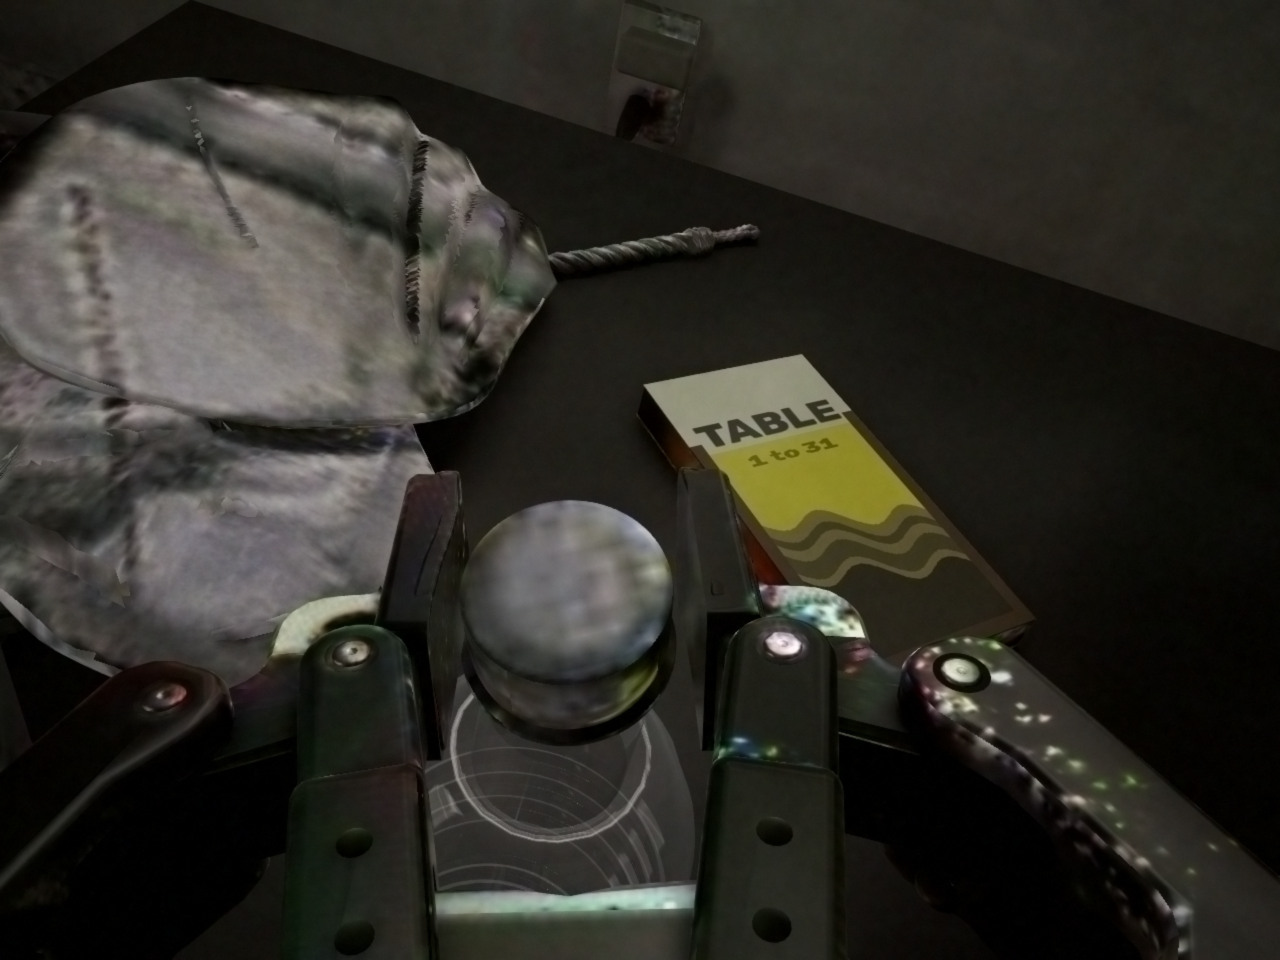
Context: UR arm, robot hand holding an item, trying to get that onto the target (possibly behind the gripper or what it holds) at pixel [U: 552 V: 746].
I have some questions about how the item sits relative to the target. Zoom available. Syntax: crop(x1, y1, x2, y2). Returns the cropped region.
crop(330, 420, 870, 960)
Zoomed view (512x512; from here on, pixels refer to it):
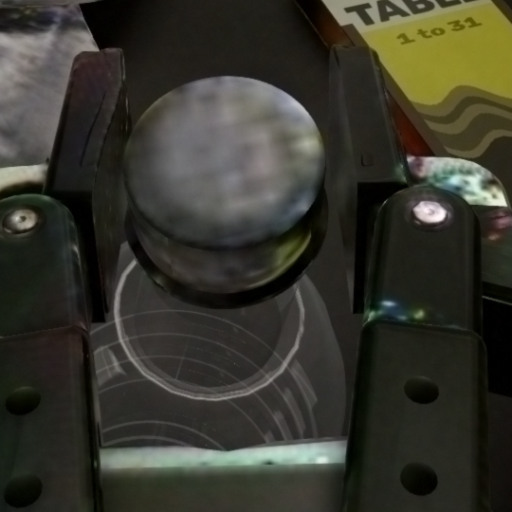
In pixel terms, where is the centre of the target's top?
[210, 309]
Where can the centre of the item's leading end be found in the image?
[227, 214]
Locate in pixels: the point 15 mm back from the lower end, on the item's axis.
[224, 167]
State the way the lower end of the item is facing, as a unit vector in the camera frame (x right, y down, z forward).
[-0.02, 0.59, 0.80]
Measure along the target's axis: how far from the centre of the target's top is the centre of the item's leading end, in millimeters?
23 mm
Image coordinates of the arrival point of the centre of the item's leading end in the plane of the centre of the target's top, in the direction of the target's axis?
[208, 291]
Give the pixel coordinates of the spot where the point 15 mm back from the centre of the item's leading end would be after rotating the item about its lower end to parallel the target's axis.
[241, 155]
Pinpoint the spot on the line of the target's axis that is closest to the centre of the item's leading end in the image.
[230, 233]
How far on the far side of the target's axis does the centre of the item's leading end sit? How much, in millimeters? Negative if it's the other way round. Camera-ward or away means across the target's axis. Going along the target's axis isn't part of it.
3
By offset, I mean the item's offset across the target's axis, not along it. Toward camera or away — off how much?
3 mm away from the camera.
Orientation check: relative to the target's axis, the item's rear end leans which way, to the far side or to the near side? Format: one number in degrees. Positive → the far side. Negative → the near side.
-11
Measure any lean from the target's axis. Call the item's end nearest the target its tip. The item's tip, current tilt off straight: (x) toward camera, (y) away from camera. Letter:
y
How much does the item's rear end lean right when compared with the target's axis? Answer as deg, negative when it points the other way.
-8
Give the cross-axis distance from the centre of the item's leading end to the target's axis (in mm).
4 mm
